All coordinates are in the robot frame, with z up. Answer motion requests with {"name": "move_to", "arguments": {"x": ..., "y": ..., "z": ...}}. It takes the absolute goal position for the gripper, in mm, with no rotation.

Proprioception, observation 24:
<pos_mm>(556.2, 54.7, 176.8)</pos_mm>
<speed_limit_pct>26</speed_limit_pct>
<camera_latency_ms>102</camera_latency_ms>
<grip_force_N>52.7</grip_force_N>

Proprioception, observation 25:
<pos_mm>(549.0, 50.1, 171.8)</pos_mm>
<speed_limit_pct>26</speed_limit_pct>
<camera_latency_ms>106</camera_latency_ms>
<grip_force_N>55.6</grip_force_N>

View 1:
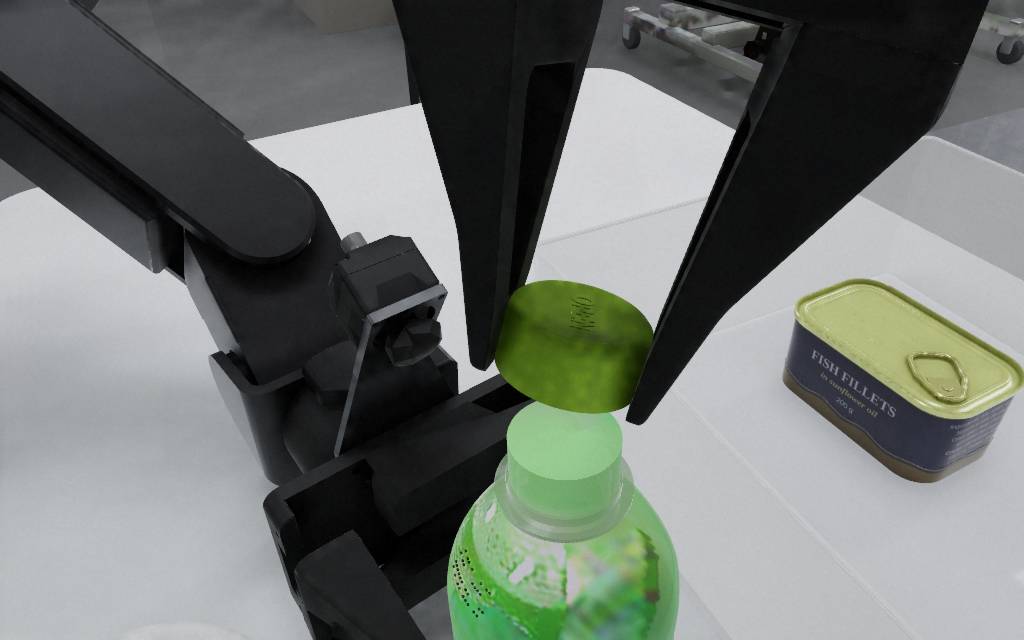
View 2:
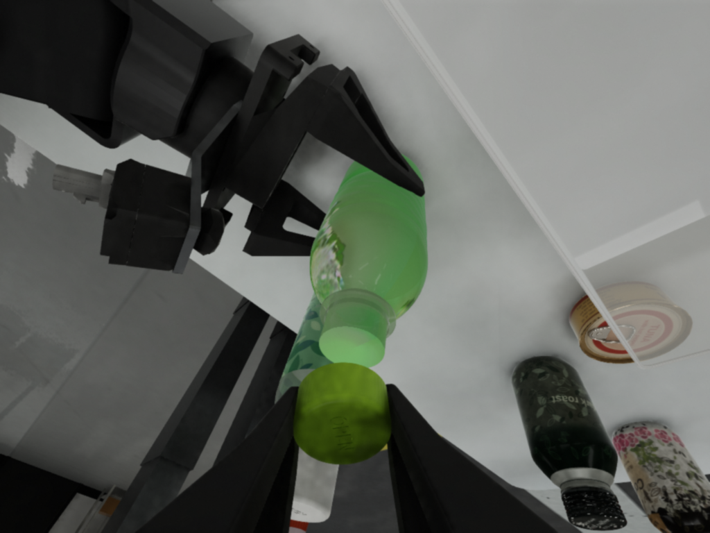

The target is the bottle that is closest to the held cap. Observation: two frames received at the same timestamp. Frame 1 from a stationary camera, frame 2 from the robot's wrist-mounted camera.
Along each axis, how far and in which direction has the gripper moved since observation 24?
(-7.2, -4.6, -5.0)

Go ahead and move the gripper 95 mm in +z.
{"name": "move_to", "arguments": {"x": 549.0, "y": 50.1, "z": 266.8}}

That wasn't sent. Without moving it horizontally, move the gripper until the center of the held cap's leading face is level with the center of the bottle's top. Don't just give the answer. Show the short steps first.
Now at (549.0, 50.1, 171.8)
Move by (0.0, 0.0, -19.5)
x: 549.0 + 0.0 = 549.0
y: 50.1 + 0.0 = 50.1
z: 171.8 - 19.5 = 152.3
So: {"name": "move_to", "arguments": {"x": 549.0, "y": 50.1, "z": 152.3}}
